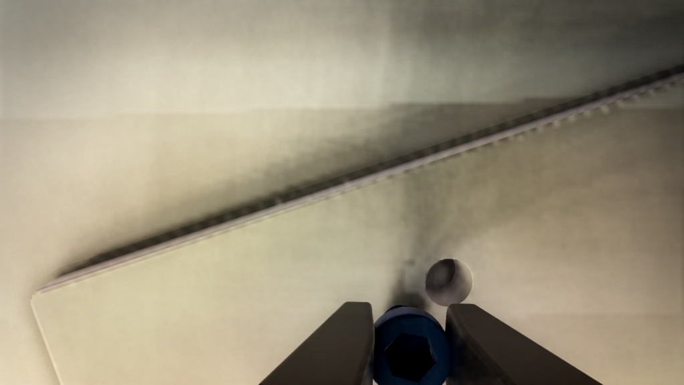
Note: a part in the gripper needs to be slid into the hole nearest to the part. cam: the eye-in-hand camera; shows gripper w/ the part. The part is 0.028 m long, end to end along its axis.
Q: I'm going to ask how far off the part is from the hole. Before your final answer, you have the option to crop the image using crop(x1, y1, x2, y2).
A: crop(290, 115, 560, 385)
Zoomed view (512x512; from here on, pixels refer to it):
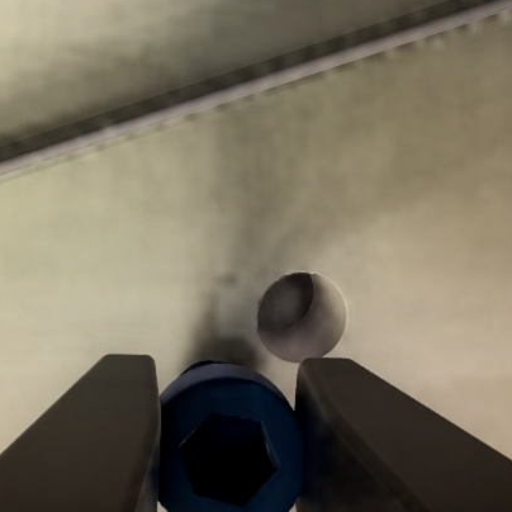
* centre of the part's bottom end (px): (211, 400)
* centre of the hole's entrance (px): (301, 317)
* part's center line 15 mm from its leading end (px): (218, 427)
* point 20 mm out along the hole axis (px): (354, 365)
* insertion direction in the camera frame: [-0.07, -0.08, 0.99]
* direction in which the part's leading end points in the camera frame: [0.04, 0.03, 1.00]
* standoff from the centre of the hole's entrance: 1.7 mm
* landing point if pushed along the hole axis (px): (208, 396)
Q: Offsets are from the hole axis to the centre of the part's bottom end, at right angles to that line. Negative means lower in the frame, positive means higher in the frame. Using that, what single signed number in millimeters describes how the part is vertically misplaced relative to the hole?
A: -7.8 mm
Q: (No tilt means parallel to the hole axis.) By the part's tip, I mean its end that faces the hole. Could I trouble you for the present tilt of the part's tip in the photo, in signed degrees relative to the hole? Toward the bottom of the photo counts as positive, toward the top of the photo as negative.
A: +6°
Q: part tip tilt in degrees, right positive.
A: 6
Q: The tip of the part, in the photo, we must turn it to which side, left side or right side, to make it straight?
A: left
